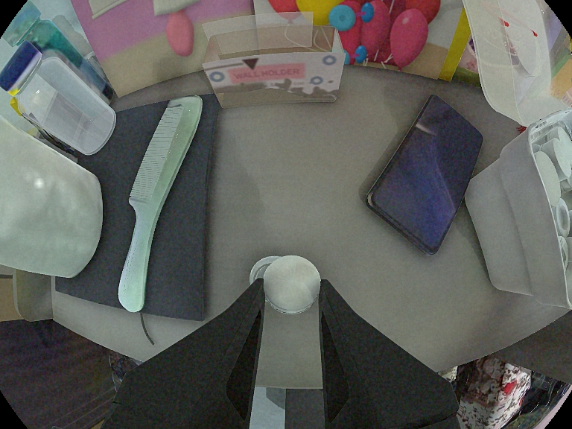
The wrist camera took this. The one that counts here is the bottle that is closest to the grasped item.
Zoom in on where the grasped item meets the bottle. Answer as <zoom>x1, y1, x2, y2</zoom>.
<zoom>220, 220, 370, 370</zoom>
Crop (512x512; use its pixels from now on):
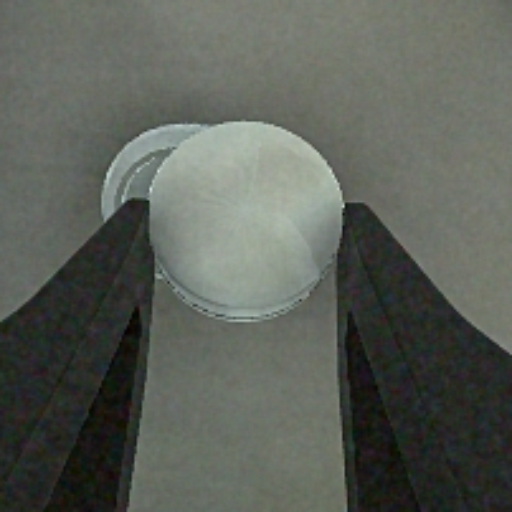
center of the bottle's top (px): (175, 209)
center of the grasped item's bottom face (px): (243, 231)
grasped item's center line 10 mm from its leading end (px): (245, 214)
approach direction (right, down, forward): [0.05, 0.19, 0.98]
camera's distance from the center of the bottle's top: 13.4 cm
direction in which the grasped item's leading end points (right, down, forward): [-0.01, 0.52, 0.85]
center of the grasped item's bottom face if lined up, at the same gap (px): (164, 219)
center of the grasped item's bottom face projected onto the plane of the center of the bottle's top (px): (245, 220)
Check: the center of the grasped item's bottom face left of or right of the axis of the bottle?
right
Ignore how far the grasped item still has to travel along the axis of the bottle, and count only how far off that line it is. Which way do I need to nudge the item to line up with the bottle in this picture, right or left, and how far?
Left, 12 mm
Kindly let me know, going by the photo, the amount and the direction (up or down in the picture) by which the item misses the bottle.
Down, 2 mm
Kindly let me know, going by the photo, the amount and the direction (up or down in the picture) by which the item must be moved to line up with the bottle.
Up, 2 mm
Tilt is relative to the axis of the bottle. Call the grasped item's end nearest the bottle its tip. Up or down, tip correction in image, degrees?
Up 21°
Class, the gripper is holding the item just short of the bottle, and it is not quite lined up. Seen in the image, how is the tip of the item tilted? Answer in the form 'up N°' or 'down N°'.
down 21°
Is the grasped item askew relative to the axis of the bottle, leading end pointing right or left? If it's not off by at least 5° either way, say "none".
none
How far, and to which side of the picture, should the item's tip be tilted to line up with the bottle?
3° to the right
